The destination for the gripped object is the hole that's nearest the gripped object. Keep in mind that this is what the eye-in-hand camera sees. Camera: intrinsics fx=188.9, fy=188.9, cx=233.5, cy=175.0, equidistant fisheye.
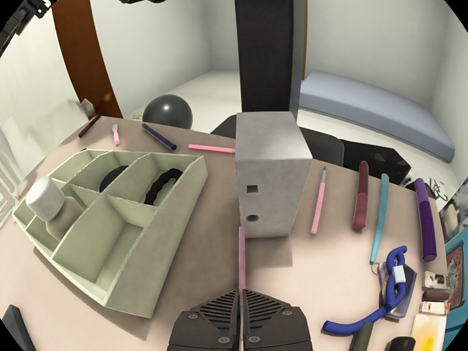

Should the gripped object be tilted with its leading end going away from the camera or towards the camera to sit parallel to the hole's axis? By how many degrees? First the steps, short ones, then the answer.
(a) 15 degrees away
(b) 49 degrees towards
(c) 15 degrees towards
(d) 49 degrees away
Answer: If it were straight, the gripped object would be seen about 60° from end-on
It's seen about 75° from end-on
Its rear end leans 75 - 60 = 15° away from the camera, so its leading end points towards the camera
Final answer: a
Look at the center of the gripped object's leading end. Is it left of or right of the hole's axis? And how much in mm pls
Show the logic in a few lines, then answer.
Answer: Leading end at (241, 226), hole at (252, 218)
Gap along the axis ≈ 2.4 mm
Pushed straight in, it lands at (241, 223)
Its miss has a component of 10.7 px left
Scale that way ≈ 1.27 px/mm
Offset = 10.7 / 1.27 = 8.4 mm
Final answer: left, 8.4 mm
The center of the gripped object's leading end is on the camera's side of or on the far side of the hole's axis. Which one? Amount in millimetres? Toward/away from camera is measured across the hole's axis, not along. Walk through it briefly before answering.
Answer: Leading end at (241, 226), hole at (252, 218)
Gap along the axis ≈ 2.4 mm
Pushed straight in, it lands at (241, 223)
Its miss has a component of 5.2 px away from the camera
Scale that way ≈ 0.65 px/mm
Offset = 5.2 / 0.65 = 8.0 mm
Final answer: far side, 8.0 mm
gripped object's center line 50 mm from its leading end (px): (242, 289)
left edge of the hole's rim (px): (245, 218)
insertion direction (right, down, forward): [0.03, -0.71, 0.71]
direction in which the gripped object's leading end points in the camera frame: [0.00, -0.86, 0.51]
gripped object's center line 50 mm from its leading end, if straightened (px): (241, 288)
